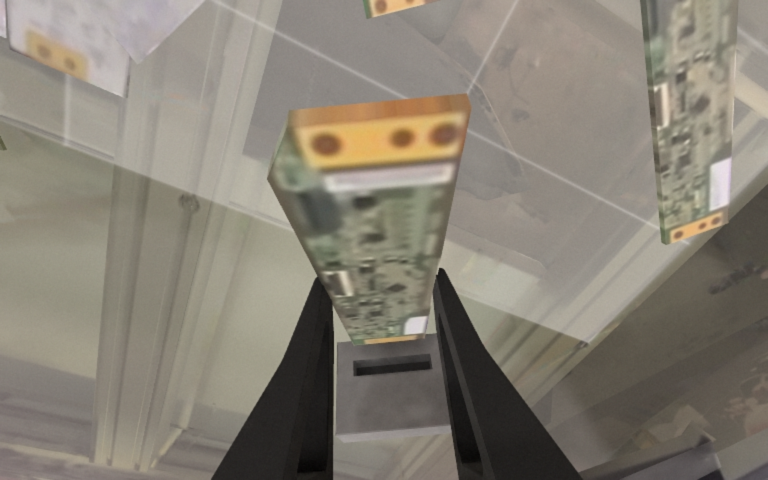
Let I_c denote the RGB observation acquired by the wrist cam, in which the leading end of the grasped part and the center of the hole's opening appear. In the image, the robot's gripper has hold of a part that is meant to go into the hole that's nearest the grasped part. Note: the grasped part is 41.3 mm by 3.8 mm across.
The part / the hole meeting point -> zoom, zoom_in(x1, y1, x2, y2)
zoom_in(210, 70, 530, 390)
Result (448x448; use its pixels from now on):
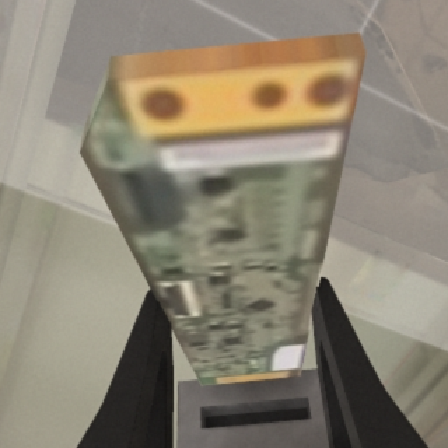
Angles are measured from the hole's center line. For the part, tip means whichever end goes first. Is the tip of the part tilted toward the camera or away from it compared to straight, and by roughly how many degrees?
Away from the camera, 8°
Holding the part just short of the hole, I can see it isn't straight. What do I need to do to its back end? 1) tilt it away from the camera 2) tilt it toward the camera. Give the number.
1
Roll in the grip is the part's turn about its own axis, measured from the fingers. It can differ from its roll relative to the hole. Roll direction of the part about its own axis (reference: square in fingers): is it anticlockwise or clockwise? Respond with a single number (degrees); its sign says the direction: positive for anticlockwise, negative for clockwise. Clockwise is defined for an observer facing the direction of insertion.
1
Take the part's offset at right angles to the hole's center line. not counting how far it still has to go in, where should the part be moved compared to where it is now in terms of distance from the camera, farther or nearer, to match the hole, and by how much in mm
nearer, 10.8 mm
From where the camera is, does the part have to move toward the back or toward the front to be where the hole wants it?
front
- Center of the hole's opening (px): (255,412)
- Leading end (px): (250,376)
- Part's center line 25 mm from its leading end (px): (247,360)
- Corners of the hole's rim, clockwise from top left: (200,406), (308,397), (311,418), (200,429)
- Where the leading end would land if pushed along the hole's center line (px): (251,388)
